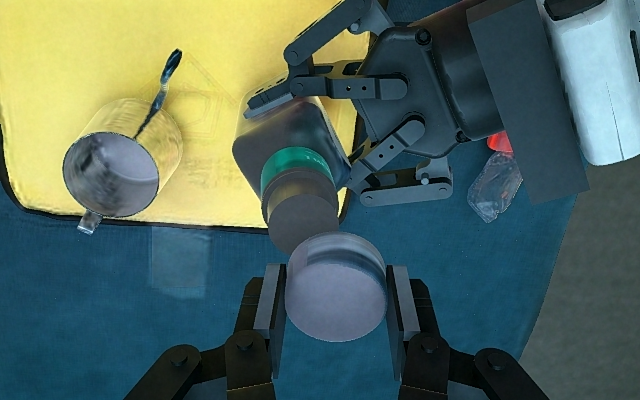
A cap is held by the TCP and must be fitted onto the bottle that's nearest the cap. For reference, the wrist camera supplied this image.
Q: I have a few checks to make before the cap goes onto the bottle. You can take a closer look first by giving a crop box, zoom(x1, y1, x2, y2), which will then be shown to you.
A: zoom(200, 130, 420, 350)
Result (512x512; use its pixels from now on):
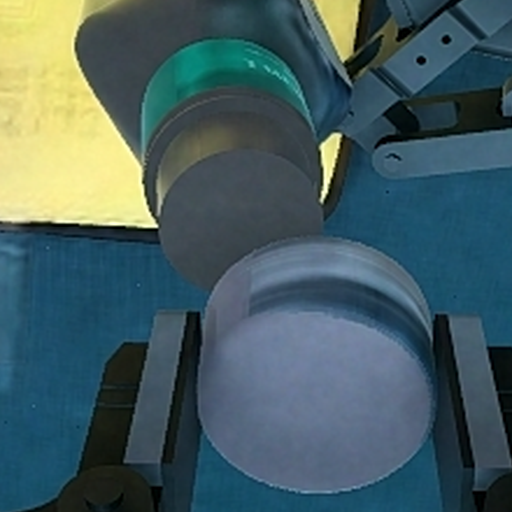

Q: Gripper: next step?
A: Tilt the cap's tail end 8° to the right and 3° toward the viewer, pivoting on its leading end. Shift the cap 10.0 mm to the left and 8.7 mm toward the viewer. Then push it straight on.
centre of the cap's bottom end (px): (316, 330)
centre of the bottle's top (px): (241, 225)
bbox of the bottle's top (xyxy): [158, 149, 323, 296]
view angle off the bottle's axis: 28°
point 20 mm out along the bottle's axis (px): (249, 278)
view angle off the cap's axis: 37°

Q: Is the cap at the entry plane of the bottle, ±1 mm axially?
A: no
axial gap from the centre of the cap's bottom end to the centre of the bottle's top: 26.6 mm
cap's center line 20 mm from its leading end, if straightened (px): (332, 399)
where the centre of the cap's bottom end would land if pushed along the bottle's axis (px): (299, 255)
